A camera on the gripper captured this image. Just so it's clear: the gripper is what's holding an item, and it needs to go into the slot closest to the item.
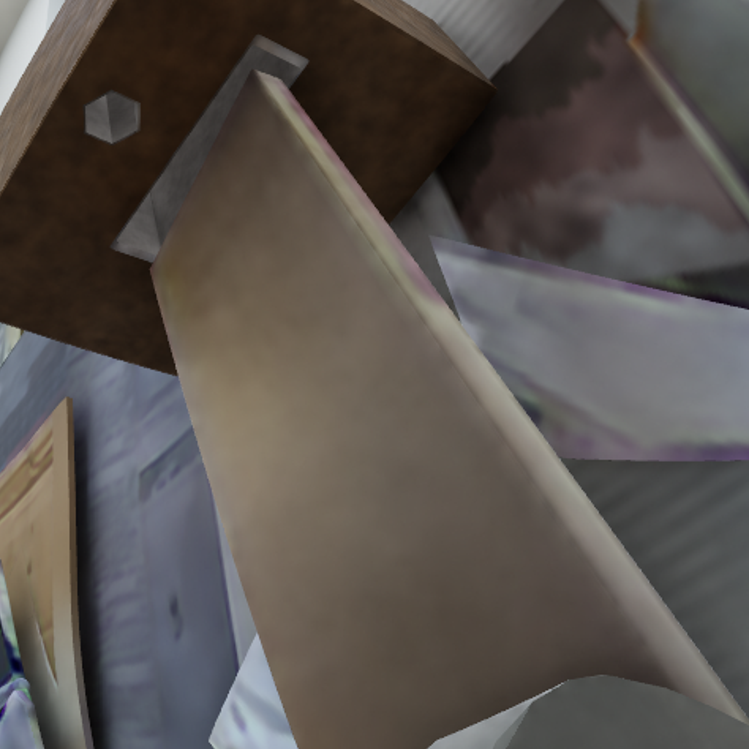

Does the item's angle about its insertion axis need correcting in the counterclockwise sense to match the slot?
No.
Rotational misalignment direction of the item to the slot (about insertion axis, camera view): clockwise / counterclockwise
counterclockwise
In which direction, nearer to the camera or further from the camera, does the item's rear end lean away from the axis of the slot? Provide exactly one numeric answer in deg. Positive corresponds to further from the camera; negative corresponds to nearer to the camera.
-6
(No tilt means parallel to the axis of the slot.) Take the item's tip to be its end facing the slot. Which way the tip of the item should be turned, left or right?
It should be turned to the right.
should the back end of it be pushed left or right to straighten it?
left
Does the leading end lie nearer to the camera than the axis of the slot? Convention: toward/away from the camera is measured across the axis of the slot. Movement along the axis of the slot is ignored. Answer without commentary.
No
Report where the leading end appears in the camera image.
x=212, y=175
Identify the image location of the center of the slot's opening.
x=204, y=159
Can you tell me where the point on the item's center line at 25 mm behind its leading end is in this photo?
x=245, y=250
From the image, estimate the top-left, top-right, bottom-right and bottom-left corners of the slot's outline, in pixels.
x=253, y=42, x=301, y=68, x=162, y=258, x=115, y=241
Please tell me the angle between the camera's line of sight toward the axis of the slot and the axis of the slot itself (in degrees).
36
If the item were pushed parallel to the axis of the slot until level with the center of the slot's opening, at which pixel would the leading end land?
x=209, y=167
